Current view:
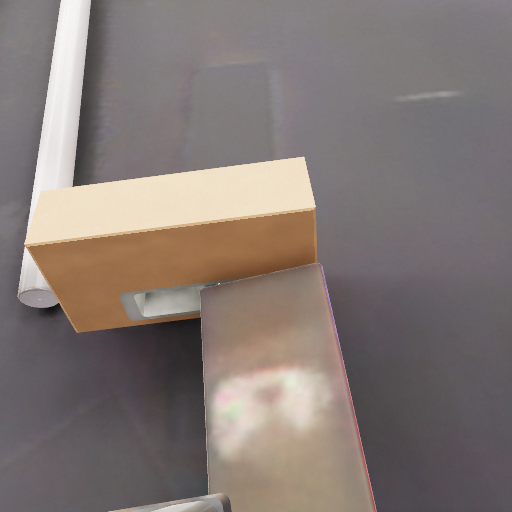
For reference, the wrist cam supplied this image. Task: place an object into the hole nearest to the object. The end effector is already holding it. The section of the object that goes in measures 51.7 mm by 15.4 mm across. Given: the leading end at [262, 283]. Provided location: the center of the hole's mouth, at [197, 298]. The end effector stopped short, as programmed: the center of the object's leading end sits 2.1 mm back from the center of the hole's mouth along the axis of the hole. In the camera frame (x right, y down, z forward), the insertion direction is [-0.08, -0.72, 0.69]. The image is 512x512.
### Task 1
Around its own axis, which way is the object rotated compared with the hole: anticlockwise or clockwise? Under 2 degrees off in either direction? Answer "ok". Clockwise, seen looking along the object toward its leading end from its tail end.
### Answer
Anticlockwise

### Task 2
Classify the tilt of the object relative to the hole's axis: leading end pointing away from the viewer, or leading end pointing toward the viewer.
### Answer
Toward

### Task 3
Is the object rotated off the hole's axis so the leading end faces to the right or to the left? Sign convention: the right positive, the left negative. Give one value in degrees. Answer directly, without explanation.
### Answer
-1

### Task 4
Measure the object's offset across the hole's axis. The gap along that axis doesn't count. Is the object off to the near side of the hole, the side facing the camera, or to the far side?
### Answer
near
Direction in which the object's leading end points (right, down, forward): [-0.10, -0.78, 0.62]
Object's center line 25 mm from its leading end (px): [269, 335]
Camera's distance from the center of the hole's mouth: 23.7 cm
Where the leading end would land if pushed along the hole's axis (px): [262, 279]
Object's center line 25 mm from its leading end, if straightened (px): [268, 332]

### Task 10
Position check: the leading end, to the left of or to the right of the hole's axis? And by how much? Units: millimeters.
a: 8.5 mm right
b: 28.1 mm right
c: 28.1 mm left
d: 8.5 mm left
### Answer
b

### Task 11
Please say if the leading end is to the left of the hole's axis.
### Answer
No
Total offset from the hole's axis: 29.9 mm
